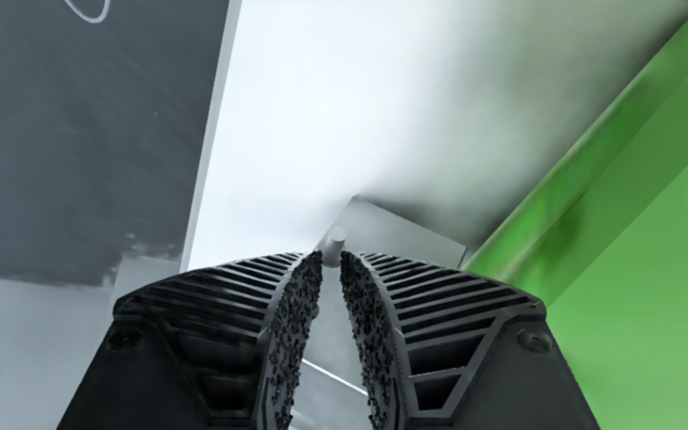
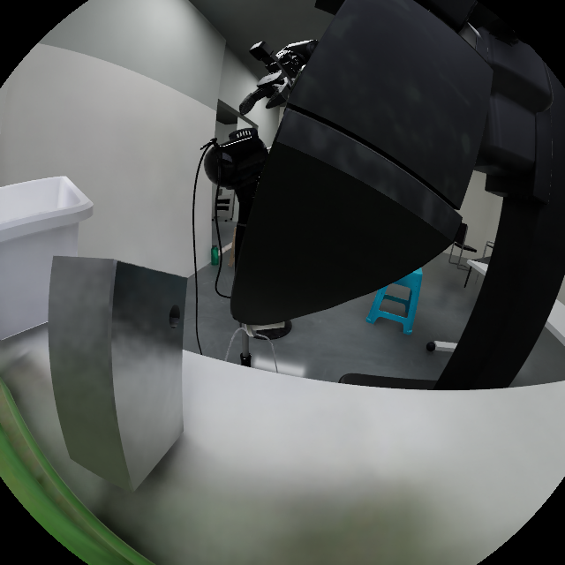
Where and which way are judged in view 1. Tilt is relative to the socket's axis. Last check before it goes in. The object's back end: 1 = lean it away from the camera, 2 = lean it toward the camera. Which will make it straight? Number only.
1
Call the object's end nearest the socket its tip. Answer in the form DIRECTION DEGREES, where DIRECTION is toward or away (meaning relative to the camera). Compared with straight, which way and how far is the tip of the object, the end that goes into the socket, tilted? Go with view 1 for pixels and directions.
away 14
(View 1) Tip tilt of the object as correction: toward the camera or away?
As correction, the tip should be tilted 14° toward the camera.
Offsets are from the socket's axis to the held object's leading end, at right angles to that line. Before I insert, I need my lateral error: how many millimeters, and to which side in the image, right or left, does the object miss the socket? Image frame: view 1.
3.8 mm, right
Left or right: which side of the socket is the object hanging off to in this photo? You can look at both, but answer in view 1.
right
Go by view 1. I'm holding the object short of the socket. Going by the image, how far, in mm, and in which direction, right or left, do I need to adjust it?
3.8 mm, left
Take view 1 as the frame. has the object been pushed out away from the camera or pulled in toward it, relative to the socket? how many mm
pulled in toward the camera, 2.2 mm
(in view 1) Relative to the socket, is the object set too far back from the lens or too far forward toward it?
Too far forward toward the lens, 2.2 mm.
